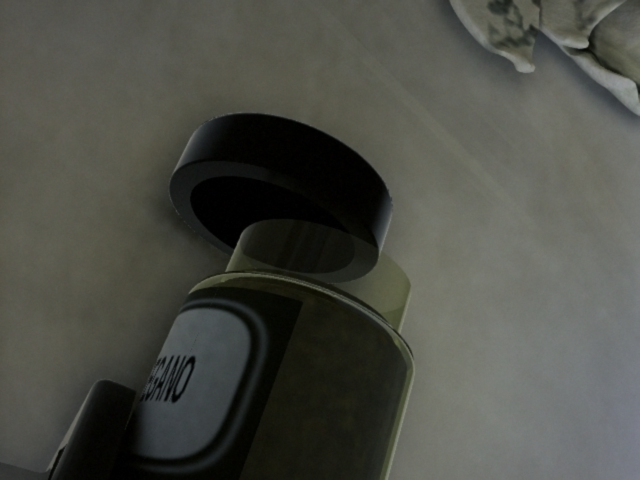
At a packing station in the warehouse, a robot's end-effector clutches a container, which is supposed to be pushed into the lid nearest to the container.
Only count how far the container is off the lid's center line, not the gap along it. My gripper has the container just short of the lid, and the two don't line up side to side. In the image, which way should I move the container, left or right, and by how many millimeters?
Left, 12.5 mm
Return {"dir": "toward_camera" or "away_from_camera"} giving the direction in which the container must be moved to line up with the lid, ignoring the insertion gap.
{"dir": "away_from_camera"}
